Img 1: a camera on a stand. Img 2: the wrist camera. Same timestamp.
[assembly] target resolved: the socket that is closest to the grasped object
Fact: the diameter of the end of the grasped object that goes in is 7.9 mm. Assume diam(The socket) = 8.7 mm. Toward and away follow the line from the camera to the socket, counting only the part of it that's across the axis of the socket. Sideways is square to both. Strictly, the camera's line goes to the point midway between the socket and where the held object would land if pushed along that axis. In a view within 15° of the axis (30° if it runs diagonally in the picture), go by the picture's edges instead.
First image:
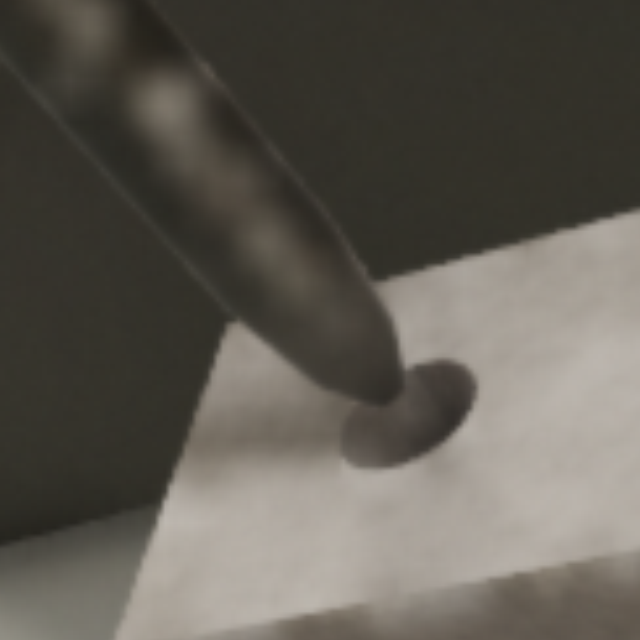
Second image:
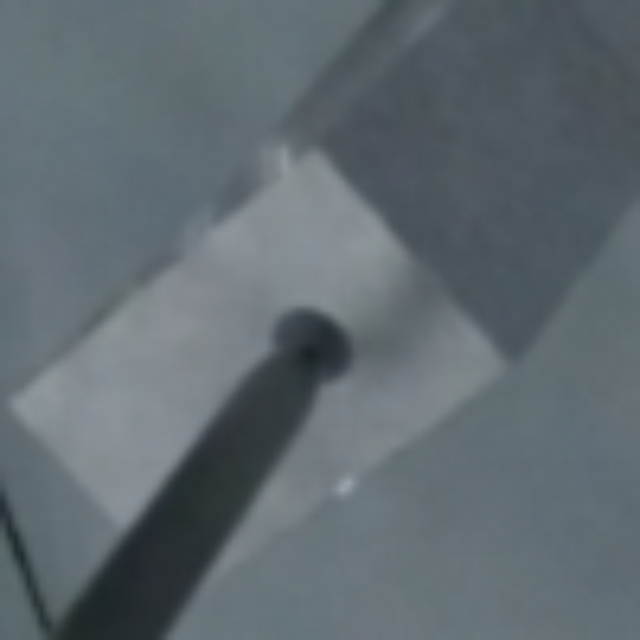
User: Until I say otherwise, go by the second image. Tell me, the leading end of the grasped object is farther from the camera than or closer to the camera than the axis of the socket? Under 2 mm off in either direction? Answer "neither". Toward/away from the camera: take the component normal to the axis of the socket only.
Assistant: neither
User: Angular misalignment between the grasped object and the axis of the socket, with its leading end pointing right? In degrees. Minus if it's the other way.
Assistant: -3
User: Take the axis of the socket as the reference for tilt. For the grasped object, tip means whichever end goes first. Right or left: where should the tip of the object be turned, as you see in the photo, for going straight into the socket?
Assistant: right
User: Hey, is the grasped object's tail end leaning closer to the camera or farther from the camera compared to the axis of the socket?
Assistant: Closer
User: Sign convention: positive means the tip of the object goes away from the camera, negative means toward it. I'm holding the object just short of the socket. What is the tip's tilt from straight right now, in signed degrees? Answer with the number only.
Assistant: 9
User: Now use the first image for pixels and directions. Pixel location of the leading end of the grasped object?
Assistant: [393, 398]
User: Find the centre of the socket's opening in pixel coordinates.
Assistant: [407, 414]
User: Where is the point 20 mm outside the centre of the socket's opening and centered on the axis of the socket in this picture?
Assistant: [237, 151]
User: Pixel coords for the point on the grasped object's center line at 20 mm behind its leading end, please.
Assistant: [176, 145]
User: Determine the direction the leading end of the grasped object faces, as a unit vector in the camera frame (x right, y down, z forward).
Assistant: [0.62, 0.61, 0.48]
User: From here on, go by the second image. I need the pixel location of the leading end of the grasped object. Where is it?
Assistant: [307, 352]
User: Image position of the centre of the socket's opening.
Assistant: [311, 346]
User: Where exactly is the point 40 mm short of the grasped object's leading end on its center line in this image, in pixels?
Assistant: [177, 538]
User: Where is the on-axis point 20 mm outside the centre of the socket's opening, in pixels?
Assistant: [226, 445]
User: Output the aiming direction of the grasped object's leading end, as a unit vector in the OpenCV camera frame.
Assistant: [0.21, -0.32, 0.92]
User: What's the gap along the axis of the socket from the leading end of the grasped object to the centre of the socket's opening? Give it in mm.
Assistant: 1.4 mm
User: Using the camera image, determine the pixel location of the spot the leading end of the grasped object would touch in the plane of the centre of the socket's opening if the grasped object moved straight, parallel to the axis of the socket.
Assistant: [313, 345]
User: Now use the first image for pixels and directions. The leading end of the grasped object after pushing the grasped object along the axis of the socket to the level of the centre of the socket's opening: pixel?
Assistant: [404, 415]
